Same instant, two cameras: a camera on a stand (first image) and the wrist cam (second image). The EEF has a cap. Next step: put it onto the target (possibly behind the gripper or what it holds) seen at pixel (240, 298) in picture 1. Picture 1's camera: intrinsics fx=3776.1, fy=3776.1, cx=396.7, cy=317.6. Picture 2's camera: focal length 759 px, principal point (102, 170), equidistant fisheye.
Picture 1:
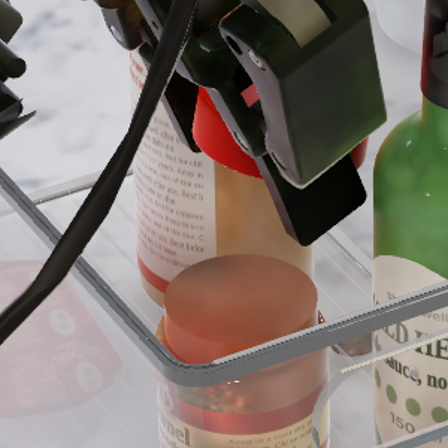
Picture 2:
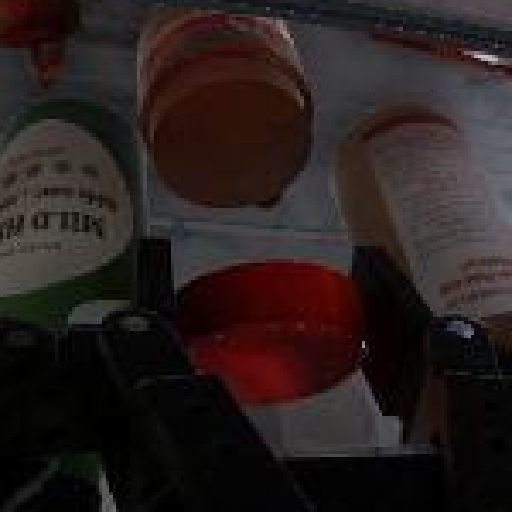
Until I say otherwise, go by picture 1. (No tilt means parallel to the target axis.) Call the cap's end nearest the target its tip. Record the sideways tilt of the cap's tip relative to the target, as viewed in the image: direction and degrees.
Left, 9.1°

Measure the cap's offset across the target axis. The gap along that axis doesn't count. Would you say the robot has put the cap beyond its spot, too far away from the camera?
Yes

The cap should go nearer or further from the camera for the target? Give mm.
Nearer, 11.4 mm.

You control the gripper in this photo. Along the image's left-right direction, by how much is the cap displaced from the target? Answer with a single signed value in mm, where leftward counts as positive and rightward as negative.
-10.8 mm

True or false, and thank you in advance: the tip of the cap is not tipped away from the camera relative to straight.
True

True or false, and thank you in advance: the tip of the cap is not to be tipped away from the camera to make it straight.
False

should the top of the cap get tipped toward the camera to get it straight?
yes
